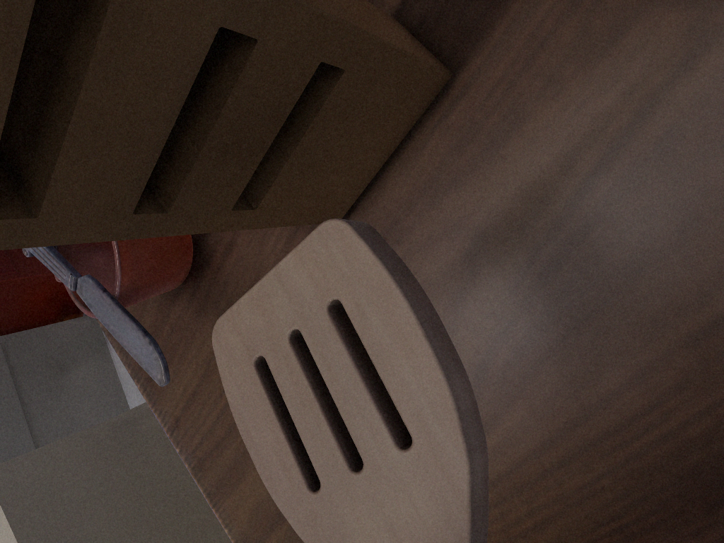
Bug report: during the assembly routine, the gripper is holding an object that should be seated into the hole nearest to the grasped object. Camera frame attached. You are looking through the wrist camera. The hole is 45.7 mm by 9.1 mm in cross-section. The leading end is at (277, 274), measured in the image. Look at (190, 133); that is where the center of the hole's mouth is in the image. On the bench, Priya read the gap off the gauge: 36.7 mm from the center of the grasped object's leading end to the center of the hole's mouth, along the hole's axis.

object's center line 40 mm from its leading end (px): (382, 491)
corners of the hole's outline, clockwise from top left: (220, 26), (258, 39), (168, 213), (132, 214)
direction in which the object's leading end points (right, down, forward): [-0.46, -0.83, 0.31]
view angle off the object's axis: 68°
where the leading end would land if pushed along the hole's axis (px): (176, 139)
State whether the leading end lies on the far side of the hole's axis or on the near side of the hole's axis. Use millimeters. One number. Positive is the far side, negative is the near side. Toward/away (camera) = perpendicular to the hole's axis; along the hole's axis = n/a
-1
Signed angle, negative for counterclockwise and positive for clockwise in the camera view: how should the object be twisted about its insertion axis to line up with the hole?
-4°
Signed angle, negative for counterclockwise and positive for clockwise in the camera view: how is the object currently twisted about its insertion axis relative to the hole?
4°
